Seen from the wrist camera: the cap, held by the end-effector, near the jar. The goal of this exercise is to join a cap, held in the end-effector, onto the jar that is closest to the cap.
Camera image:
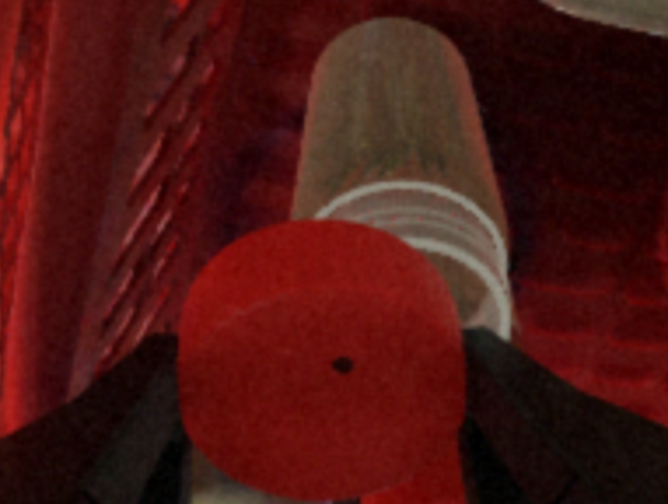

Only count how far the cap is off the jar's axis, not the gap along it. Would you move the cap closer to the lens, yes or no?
No

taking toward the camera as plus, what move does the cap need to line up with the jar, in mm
-1.8 mm

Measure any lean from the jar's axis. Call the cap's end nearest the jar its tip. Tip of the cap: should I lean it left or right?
Right.

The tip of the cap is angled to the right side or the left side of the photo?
It is angled to the left side.
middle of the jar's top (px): (403, 330)
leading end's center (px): (319, 336)
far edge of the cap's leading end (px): (322, 435)
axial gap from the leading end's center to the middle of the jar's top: 4.0 mm
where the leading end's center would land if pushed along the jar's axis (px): (320, 320)
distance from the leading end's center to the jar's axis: 13.1 mm
